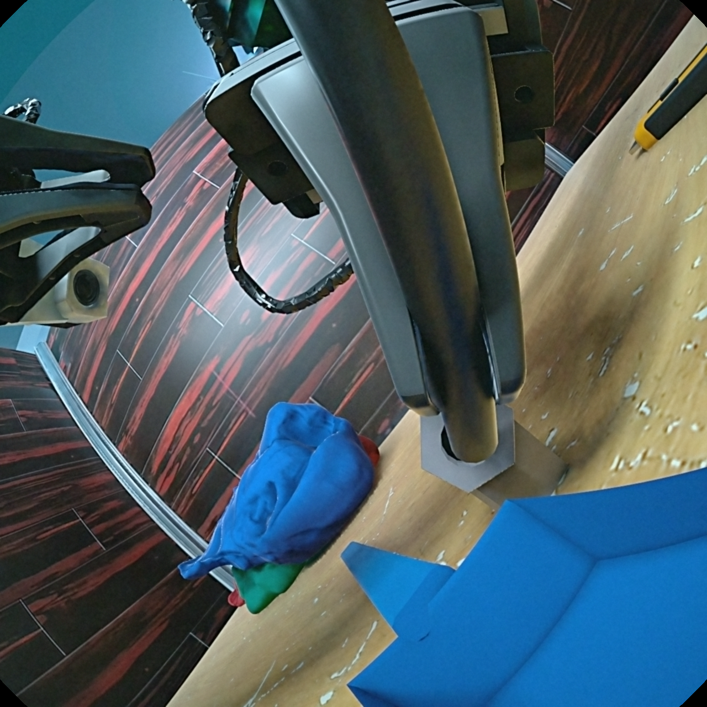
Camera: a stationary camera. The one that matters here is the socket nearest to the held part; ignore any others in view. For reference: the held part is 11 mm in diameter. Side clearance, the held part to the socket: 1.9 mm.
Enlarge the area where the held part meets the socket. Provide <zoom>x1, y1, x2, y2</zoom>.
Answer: <zoom>260, 300, 610, 650</zoom>
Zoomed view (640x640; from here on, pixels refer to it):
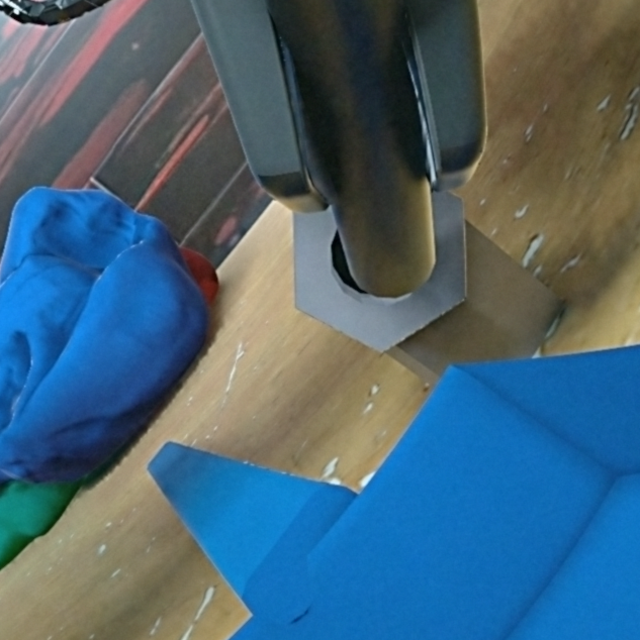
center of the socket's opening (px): (380, 254)
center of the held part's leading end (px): (392, 264)
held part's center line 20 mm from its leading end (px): (374, 164)
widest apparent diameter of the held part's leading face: 84 px
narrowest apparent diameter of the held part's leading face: 71 px
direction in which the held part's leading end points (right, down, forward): [0.37, 0.71, 0.60]
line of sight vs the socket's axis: 5 degrees
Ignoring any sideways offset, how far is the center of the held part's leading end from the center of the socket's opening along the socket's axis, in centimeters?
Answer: Unclear from nearly end-on: probably 0.60 to 1.70 cm. A look from the side would settle it.
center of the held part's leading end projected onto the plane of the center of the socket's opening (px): (387, 259)
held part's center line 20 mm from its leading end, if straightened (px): (410, 281)
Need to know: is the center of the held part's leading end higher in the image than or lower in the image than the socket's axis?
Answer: lower
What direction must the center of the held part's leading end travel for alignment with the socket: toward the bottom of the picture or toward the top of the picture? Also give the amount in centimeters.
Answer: 0.07 cm up
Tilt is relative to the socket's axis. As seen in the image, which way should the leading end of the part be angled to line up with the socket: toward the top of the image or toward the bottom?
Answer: top
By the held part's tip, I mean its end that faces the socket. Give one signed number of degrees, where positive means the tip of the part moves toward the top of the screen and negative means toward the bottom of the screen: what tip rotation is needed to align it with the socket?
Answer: 36
